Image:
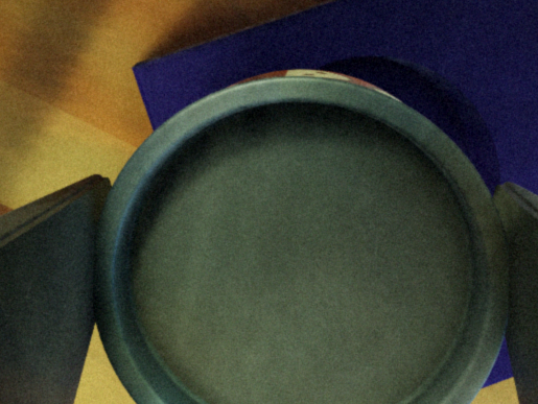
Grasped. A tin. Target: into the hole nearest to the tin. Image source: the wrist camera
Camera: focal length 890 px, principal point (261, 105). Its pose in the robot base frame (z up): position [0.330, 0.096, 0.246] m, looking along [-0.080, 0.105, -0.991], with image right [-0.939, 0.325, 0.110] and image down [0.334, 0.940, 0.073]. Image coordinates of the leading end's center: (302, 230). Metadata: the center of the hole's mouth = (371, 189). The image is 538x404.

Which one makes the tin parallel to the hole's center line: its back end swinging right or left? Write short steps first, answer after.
Leading end at (302, 230)
30 mm back along its center line: (297, 281)
If it were straight, that would be at (332, 270)
The difference has a component of 33.5 px left
At about 6.25 px/mm, that's 33.5 / 6.25 = 5.4 mm
Its back end leans asin(5.4 / 30) = 10° that way, so its leading end points right
=> right
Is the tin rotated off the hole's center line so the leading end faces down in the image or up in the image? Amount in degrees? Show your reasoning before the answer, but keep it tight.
Leading end at (302, 230)
30 mm back along its center line: (297, 281)
If it were straight, that would be at (332, 270)
The difference has a component of 10.7 px down in the image
At about 6.22 px/mm, that's 10.7 / 6.22 = 1.7 mm
Its back end leans asin(1.7 / 30) = 3° that way, so its leading end points up in the image
=> up, 3 degrees
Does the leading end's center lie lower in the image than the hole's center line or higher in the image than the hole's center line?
lower
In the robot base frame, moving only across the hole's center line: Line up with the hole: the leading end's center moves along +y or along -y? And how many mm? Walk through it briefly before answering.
Move right ≈ 22.3 mm, along [-0.94, 0.33, 0.00]
Move down in the image ≈ -1.1 mm, along [0.33, 0.94, 0.00]
y: 22.3 × 0.33 + -1.1 × 0.94 = 6.3 mm
=> +y, 6.3 mm
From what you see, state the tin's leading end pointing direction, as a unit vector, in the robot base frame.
[-0.19, 0.00, -0.98]
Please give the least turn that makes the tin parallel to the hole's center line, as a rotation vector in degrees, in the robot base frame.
[0, -11, 0]
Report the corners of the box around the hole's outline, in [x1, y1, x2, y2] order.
[238, 56, 500, 320]
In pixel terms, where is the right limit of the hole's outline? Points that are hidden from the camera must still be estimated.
(500, 187)
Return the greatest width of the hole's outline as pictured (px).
268 px
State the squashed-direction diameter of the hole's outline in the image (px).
258 px
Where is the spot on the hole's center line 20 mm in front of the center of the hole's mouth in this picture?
(393, 205)
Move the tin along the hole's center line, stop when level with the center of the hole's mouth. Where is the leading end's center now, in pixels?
(277, 196)
